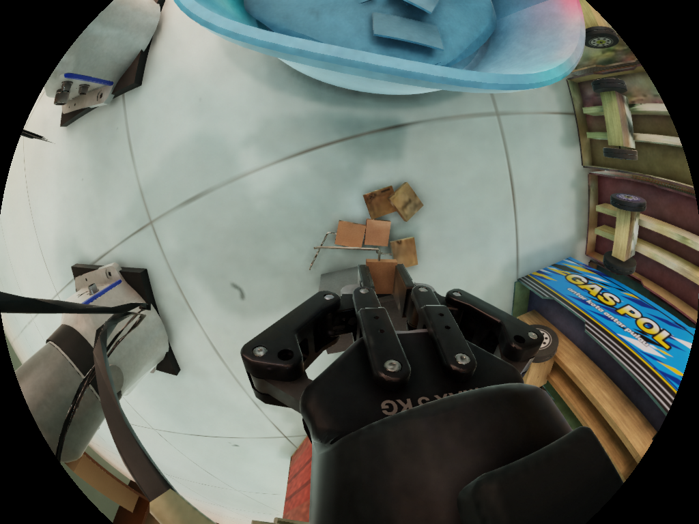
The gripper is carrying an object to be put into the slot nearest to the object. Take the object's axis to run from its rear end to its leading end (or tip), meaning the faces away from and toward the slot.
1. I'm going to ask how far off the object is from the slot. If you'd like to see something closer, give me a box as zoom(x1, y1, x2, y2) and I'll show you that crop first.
zoom(330, 240, 430, 340)
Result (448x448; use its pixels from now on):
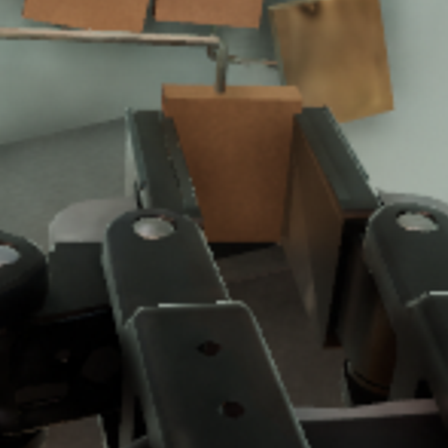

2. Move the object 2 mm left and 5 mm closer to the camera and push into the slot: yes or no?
No. That move goes the wrong way. Tilt the object's rear end 14° left and 2° farther from the camera, pivoting on its leading end. Move the object 2 mm left and 5 mm farther from the camera. Then slide it straight in.
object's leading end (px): x=219, y=233
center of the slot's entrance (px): x=207, y=248
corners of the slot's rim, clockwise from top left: x=134, y=251, x=272, y=220, x=283, y=244, x=138, y=277
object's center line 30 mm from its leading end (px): x=235, y=58
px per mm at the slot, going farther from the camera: 2.9
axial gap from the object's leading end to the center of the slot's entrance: 5 mm
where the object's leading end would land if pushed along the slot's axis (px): x=224, y=258
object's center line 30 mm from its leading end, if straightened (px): x=186, y=59
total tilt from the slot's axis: 14°
